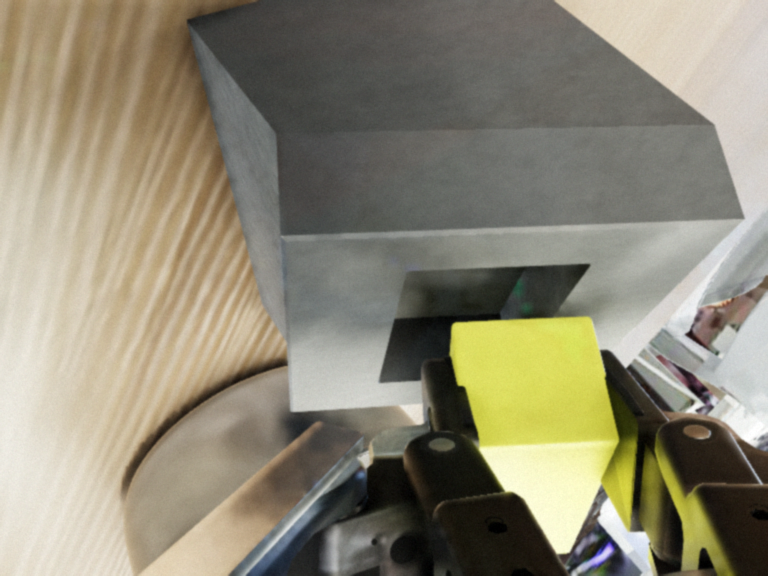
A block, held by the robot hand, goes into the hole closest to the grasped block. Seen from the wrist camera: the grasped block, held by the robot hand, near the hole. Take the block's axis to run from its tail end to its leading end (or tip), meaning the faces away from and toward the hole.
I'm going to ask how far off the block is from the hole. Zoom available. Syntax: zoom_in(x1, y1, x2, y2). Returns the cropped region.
zoom_in(320, 156, 740, 576)
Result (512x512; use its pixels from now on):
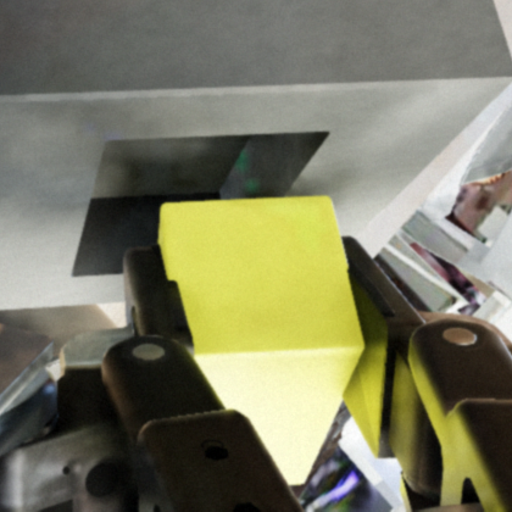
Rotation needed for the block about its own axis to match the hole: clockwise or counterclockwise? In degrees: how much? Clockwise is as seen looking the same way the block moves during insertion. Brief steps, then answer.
Across its leading end, its midline runs from (153, 290) to (303, 283)
Matched to the hole, that would run from (154, 286) to (301, 287)
So it's rolled about 6° counterclockwise
Final answer: 6° clockwise
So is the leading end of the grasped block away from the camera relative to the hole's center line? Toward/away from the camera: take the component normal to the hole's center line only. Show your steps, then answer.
Leading end at (228, 287), hole at (180, 215)
Gap along the axis ≈ 8.8 mm
Pushed straight in, it lands at (221, 244)
Its miss has a component of 34.4 px away from the camera
Scale that way ≈ 1.76 px/mm
Offset = 34.4 / 1.76 = 19.5 mm
Final answer: Yes
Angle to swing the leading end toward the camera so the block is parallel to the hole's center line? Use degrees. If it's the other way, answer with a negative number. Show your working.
If it were straight, the block would be seen about 74° from end-on
It's seen about 60° from end-on
Its tail end leans 74 - 60 = 14° toward the camera, so its leading end points away from the camera
Final answer: +14
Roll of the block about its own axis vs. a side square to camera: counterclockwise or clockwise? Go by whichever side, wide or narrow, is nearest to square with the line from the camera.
Clockwise
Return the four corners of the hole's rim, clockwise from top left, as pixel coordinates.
(106, 140), (331, 130), (231, 267), (69, 277)
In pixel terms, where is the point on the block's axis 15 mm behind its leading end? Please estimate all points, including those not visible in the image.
(240, 357)
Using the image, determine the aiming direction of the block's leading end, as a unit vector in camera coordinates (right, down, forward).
[-0.04, -0.78, 0.62]
